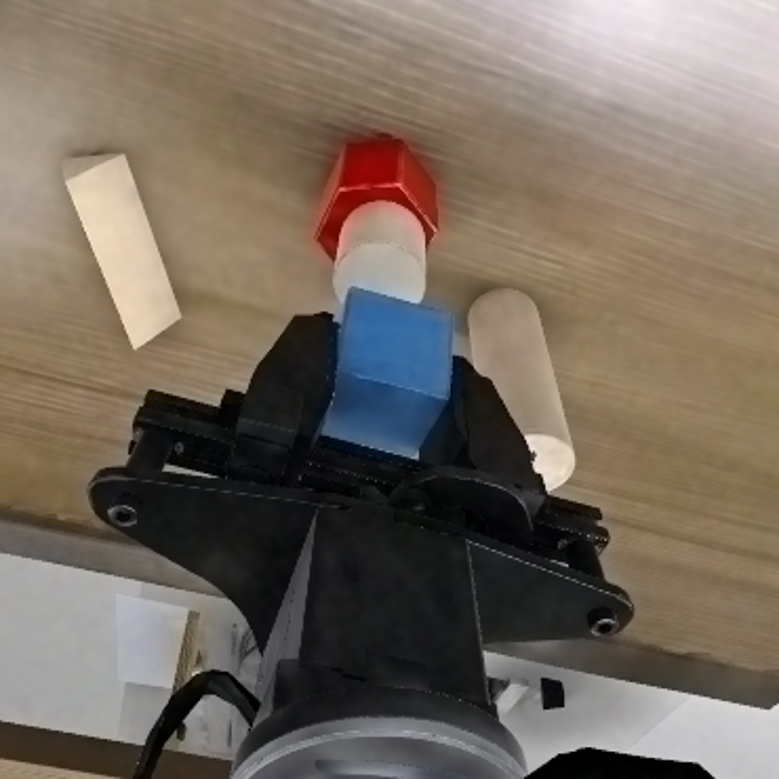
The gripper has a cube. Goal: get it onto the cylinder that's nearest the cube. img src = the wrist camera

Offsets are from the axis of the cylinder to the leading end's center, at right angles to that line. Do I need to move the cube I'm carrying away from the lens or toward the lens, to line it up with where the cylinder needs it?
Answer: I need to move it away from the lens.
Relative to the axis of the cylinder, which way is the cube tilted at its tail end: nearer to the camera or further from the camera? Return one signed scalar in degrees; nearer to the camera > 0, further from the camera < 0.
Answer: -13
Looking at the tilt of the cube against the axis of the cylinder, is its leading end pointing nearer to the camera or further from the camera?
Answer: Nearer
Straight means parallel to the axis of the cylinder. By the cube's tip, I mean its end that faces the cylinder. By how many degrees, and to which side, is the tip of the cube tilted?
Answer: 3° to the right
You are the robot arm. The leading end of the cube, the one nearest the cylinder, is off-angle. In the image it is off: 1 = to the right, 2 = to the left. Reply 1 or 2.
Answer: 1
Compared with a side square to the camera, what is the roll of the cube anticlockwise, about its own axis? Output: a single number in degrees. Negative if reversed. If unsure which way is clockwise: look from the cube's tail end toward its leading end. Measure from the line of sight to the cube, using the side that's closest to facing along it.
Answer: -10
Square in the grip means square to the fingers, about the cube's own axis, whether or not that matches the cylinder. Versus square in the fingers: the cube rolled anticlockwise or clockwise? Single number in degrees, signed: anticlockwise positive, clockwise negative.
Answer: +1
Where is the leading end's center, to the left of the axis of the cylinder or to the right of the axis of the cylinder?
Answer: Right
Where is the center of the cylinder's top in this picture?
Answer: (379, 283)
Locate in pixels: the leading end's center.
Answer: (388, 332)
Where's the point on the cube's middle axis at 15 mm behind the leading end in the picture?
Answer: (382, 374)
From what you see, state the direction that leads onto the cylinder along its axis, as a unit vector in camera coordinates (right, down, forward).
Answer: [0.04, -0.62, 0.78]
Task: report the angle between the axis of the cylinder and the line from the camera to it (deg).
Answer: 31
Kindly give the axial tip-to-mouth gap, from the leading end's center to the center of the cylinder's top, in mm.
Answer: 32.9
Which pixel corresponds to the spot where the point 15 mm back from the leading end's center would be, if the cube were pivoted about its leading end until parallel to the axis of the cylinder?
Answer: (386, 365)
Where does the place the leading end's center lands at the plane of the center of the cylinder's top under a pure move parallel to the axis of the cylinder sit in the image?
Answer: (392, 270)
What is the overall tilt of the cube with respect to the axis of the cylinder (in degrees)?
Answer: 13
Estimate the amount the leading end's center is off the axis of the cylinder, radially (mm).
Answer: 6.2
